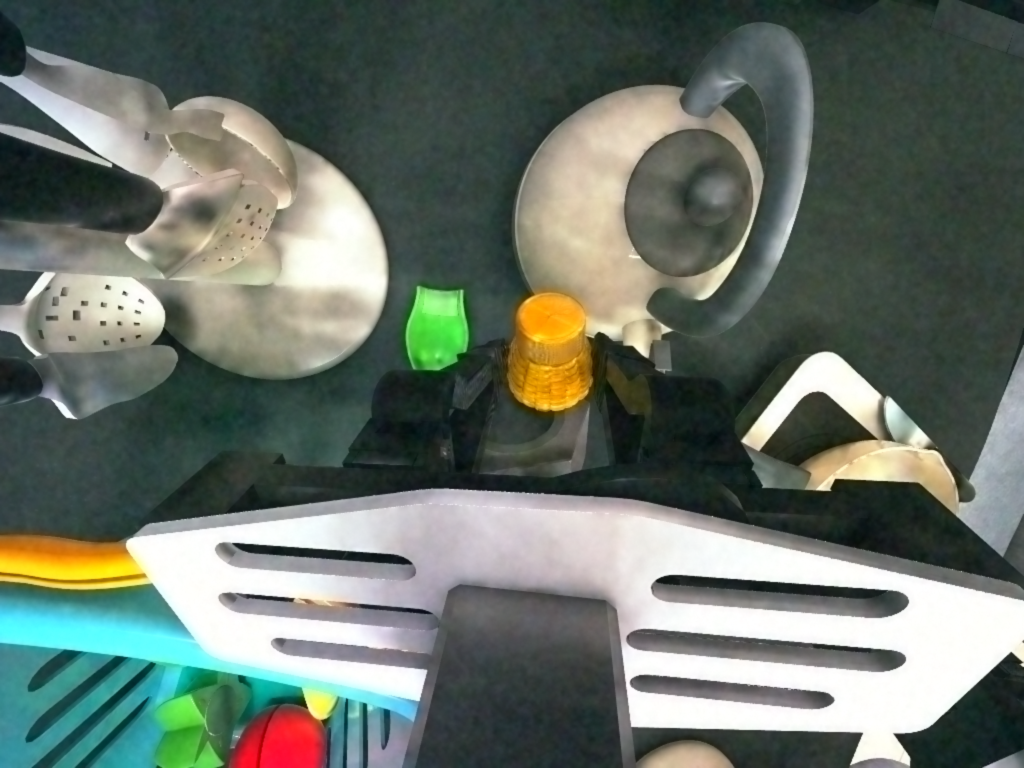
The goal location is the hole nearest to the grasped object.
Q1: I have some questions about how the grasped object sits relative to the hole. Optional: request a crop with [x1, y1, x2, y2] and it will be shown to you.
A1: [390, 240, 710, 560]
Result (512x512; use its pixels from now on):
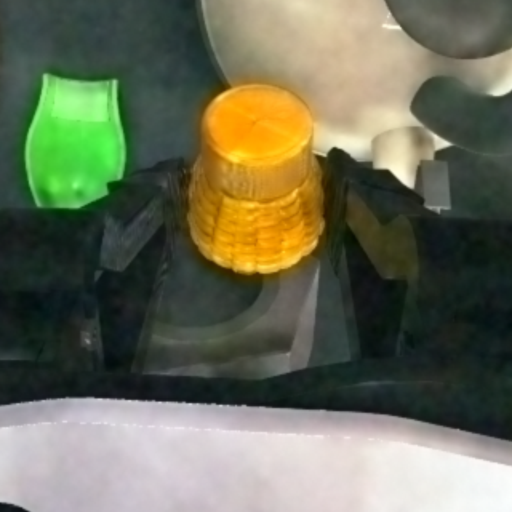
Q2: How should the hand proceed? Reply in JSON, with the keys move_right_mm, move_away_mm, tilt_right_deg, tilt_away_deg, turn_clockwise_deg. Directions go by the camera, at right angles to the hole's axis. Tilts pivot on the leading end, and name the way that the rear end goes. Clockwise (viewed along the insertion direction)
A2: {"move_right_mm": -18.3, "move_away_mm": 1.6, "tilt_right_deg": 1, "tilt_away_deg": 18, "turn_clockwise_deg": 0}
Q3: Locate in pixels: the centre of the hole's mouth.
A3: (195, 278)
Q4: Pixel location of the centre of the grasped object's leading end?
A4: (255, 218)
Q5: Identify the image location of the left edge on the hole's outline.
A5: (128, 279)
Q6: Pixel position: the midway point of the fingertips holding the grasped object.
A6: (256, 173)
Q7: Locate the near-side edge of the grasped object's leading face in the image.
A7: (259, 276)
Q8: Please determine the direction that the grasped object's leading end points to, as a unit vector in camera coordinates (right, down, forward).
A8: [0.07, 0.56, 0.83]
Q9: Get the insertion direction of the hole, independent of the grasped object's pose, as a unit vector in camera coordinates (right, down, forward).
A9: [0.05, 0.79, 0.61]
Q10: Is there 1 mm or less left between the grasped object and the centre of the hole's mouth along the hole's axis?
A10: no
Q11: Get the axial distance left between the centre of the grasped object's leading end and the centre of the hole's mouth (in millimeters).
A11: 23
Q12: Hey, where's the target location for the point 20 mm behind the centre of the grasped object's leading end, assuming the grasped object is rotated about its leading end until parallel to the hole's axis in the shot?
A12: (256, 157)
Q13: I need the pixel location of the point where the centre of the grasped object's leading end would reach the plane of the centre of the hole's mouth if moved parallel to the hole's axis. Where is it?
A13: (255, 279)
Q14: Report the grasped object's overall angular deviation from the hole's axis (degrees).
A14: 18
